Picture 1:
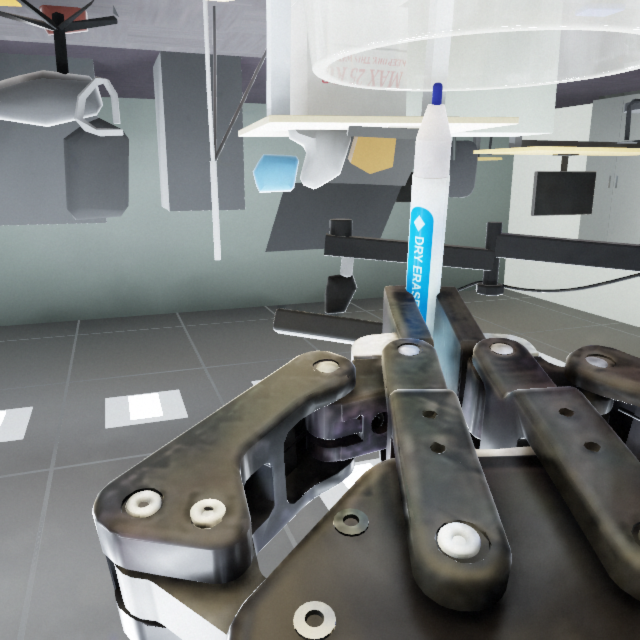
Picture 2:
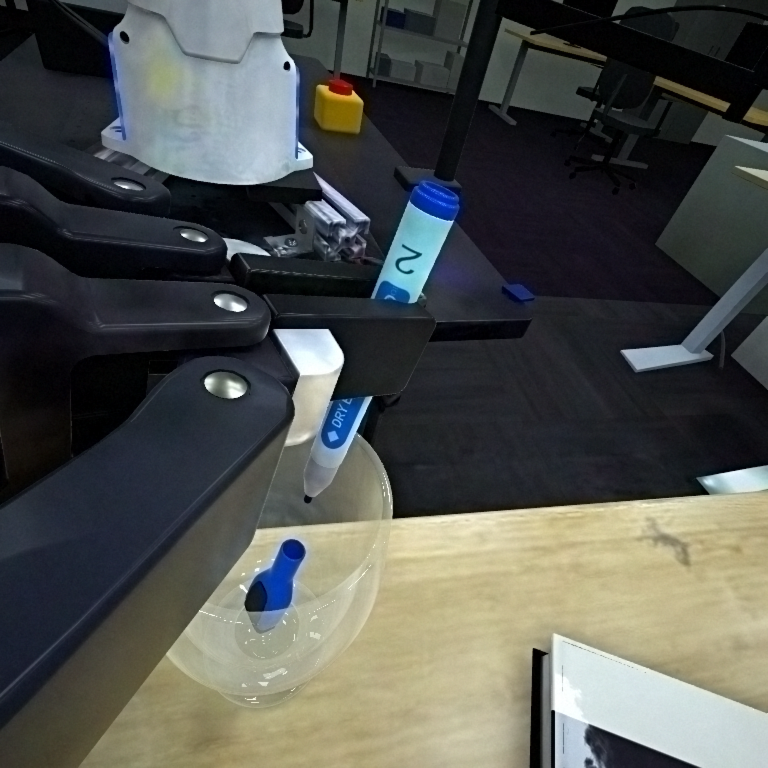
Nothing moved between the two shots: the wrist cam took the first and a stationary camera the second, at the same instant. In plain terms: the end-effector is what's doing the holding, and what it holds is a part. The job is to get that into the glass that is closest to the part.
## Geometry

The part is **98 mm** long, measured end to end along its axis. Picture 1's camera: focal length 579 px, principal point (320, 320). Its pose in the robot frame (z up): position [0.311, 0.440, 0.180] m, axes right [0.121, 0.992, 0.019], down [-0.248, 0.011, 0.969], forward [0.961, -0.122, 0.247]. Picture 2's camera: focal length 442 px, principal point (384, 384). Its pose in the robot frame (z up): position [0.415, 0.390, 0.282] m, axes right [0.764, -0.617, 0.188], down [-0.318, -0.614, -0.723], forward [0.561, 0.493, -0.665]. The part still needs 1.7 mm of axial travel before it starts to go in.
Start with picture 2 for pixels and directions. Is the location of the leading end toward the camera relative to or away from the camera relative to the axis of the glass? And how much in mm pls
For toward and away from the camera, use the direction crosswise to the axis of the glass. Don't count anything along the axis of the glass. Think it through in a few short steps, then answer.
Picture 2: leading end at (306, 501), glass at (272, 491)
Picture 1: leading end at (438, 82), glass at (484, 68)
Let g be the gap along the axis, d the offset away from picture 2's camera, and s the offset to the right in picture 2
s ≈ 10.9 mm
In picture 2 it looks -3.4 mm out along the axis: 0.55 g + 0.84 d - 0.06 s = -3.4
In picture 1 it looks 2.5 mm out along the axis: 0.99 g + 0.1 d + 0.11 s = 2.5
Solving: g = 1.8 mm, d = -4.4 mm
Final answer: toward, 4.4 mm
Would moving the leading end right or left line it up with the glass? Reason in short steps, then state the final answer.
Leading end at (306, 501), glass at (272, 491)
Gap along the axis ≈ 1.7 mm
Pushed straight in, it lands at (306, 504)
Its miss has a component of 35.3 px right
Scale that way ≈ 3.24 px/mm
Offset = 35.3 / 3.24 = 10.9 mm
Final answer: left
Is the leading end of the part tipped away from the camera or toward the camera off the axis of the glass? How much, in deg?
toward, 5°
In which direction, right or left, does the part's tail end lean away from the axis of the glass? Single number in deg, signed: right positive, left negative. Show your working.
Leading end at (306, 501)
50 mm back along its center line: (358, 380)
If it were straight, that would be at (322, 385)
The difference has a component of 37.6 px right
At about 4.13 px/mm, that's 37.6 / 4.13 = 9.1 mm
Its tail end leans asin(9.1 / 50) = 10° that way, so its leading end points left
Final answer: 10
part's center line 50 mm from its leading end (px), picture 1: (424, 276)
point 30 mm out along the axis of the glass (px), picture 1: (477, 202)
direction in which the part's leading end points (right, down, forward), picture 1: [-0.01, -0.90, -0.44]
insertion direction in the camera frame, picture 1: [-0.02, -0.97, -0.25]
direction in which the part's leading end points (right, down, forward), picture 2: [-0.36, 0.75, 0.56]
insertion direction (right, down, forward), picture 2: [-0.19, 0.72, 0.67]
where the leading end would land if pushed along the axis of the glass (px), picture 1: (438, 74)
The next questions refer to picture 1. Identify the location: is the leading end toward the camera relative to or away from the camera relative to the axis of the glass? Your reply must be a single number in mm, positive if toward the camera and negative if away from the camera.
-5.5
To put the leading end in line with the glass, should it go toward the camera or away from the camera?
toward
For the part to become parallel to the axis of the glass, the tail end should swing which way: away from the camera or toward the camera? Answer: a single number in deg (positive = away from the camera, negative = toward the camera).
-11
